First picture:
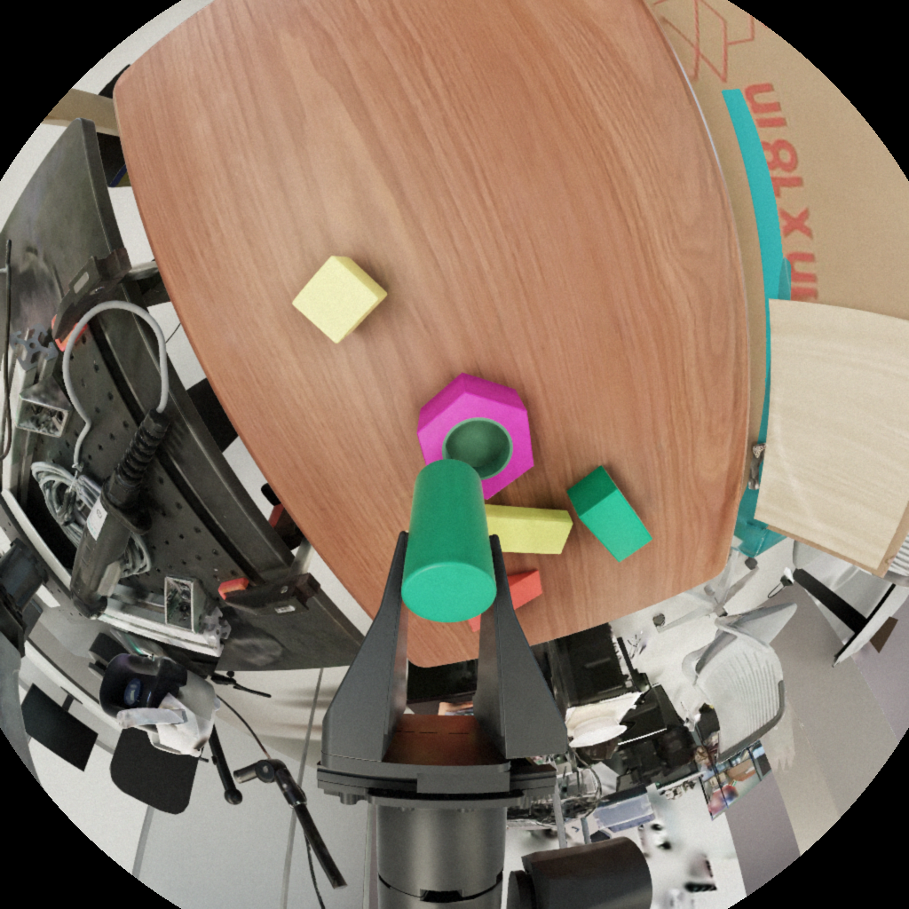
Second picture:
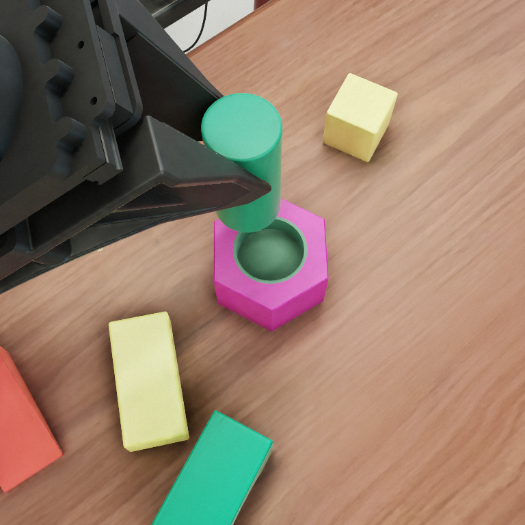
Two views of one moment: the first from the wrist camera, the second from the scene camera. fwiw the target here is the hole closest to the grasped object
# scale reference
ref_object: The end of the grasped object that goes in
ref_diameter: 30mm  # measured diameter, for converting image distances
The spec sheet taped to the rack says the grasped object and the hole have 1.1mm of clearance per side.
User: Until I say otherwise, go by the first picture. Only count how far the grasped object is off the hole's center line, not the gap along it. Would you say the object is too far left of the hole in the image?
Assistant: Yes
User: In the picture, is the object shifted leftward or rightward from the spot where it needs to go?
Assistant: It's shifted leftward.
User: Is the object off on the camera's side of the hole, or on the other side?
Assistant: the other side
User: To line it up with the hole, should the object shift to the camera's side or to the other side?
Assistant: the camera's side
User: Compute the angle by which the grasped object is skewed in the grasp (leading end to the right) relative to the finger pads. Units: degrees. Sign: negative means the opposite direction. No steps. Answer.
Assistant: -1
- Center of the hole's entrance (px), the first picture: [477, 450]
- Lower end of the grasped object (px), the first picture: [448, 487]
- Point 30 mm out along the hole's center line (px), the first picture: [483, 484]
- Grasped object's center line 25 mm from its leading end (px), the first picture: [448, 523]
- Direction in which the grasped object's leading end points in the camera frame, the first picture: [-0.02, -0.47, 0.88]
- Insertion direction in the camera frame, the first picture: [-0.03, -0.48, 0.87]
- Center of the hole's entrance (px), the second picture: [270, 249]
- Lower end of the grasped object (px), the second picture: [247, 203]
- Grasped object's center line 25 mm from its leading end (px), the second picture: [246, 175]
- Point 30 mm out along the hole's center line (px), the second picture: [270, 221]
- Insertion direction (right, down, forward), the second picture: [0.01, 0.39, 0.92]
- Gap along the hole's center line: 23.5 mm
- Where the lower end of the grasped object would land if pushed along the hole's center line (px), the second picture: [248, 226]
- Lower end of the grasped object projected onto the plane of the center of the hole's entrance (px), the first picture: [447, 460]
